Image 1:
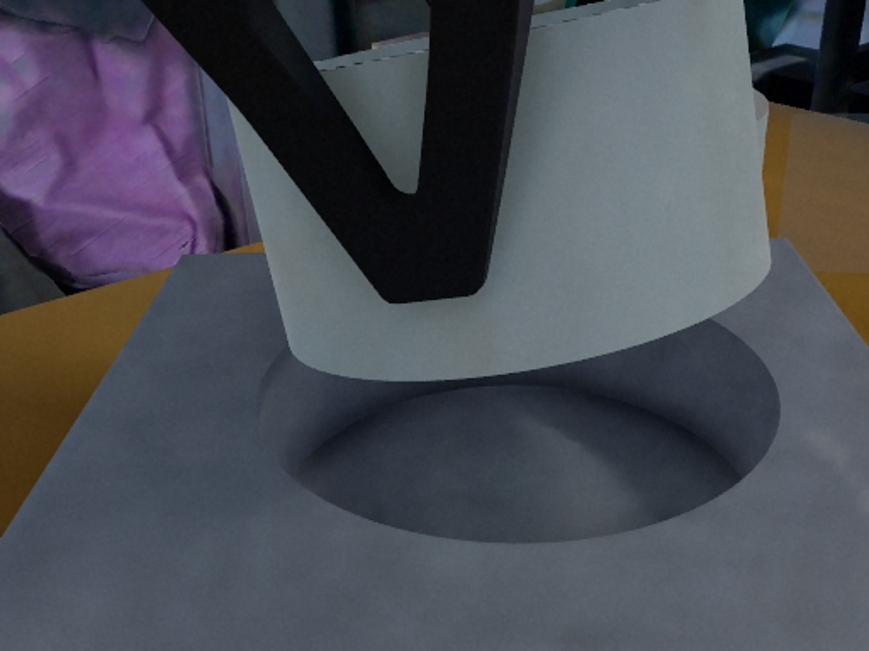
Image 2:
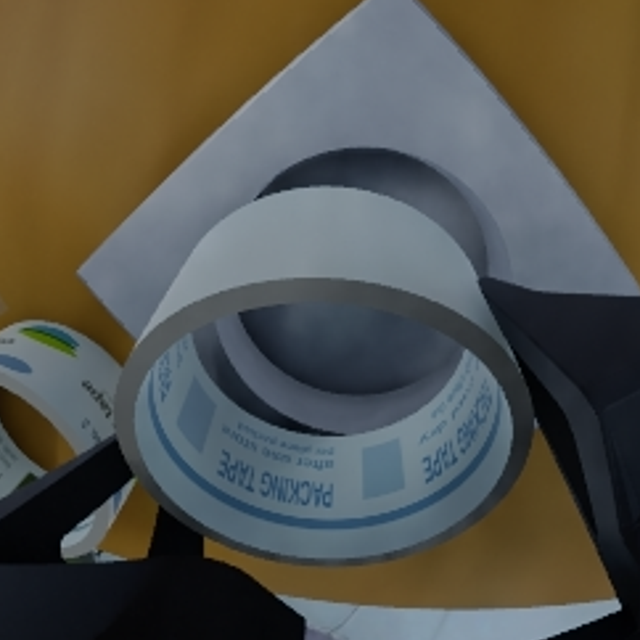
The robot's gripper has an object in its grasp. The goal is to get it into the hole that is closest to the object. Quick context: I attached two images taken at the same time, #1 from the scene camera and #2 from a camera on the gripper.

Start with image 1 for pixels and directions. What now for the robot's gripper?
Tilt the object's back end 10 deg right and 9 deg to the near side, pivoting on its leading end. Move the object 2 mm left and 12 mm to the near side. Then guide it straight in.
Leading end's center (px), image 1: (522, 288)
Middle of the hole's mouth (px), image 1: (512, 379)
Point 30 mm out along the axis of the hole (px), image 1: (511, 218)
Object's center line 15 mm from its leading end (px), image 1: (507, 207)
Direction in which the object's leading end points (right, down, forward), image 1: [0.20, 0.94, 0.29]
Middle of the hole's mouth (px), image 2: (364, 302)
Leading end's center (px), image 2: (328, 337)
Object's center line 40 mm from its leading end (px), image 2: (322, 445)
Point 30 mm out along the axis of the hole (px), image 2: (370, 341)
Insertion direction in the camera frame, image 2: [0.00, -0.11, 0.99]
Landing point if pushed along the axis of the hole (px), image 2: (329, 322)
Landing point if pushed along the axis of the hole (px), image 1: (522, 348)
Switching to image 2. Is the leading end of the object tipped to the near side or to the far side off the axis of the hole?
Near side
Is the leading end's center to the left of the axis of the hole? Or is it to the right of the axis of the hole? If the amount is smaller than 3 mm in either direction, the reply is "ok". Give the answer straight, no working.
Left
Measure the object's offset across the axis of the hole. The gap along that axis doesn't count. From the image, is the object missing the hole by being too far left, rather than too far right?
Yes
